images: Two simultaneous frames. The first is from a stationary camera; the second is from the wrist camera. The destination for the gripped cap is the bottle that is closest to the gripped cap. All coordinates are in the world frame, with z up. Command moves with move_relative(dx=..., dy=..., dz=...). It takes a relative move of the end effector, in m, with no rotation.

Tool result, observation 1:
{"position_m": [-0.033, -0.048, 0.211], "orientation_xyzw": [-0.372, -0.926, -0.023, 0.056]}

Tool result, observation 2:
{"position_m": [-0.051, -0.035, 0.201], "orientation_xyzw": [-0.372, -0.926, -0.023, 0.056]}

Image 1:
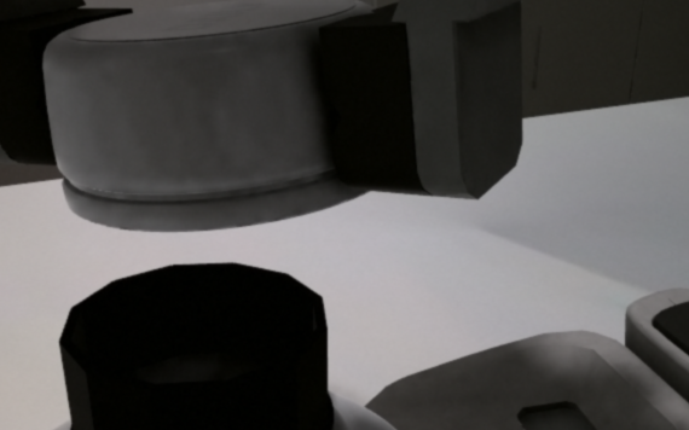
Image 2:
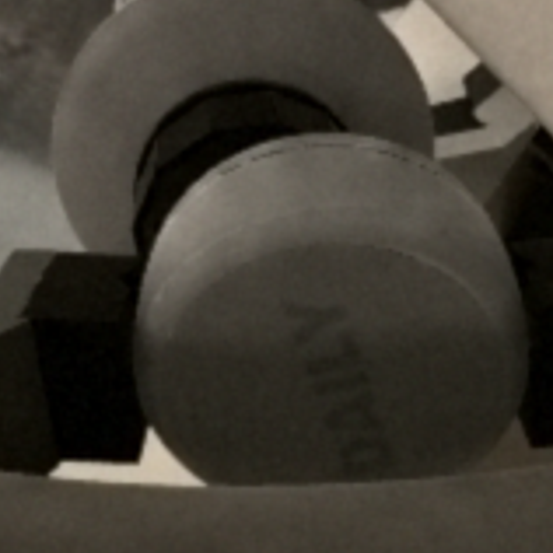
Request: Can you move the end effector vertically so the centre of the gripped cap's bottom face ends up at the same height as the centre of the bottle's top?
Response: move_relative(dx=0.000, dy=0.000, dz=-0.020)
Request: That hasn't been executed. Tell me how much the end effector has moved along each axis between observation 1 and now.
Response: [-0.018, 0.013, -0.010]
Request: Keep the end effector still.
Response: move_relative(dx=0.000, dy=0.000, dz=0.000)
